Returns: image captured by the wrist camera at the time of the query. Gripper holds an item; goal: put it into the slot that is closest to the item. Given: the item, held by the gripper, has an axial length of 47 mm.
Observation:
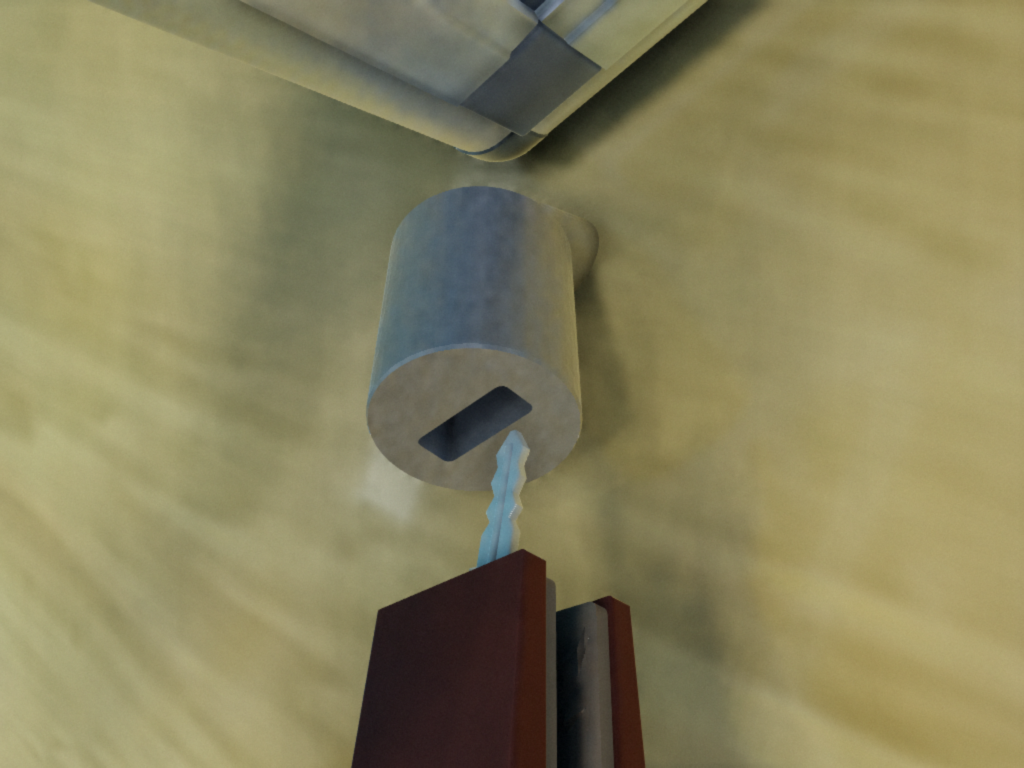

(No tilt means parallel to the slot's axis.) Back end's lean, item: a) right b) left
b
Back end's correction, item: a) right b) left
a
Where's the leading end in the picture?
(516, 432)
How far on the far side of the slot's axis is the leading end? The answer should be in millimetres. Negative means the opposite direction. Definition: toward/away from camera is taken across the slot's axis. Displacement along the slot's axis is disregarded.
-9
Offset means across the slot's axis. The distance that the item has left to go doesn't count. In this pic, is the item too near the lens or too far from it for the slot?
Too near
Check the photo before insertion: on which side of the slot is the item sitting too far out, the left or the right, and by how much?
The right, 6 mm
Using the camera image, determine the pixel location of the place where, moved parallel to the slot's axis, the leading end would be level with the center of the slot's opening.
(516, 383)
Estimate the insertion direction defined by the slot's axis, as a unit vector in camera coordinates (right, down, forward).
[0.00, -0.71, 0.70]
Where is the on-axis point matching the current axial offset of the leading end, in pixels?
(472, 473)
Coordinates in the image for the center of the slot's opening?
(474, 425)
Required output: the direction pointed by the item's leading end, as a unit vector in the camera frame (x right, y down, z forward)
[0.13, -0.85, 0.52]
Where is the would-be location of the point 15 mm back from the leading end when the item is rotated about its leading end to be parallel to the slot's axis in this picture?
(516, 528)
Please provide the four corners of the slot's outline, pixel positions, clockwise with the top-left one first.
(414, 441), (502, 383), (536, 408), (448, 463)
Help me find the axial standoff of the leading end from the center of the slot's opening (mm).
9 mm
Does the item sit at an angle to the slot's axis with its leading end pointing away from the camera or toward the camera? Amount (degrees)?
Toward, 13°
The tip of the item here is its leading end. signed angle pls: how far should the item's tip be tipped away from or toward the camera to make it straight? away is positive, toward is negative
+13°
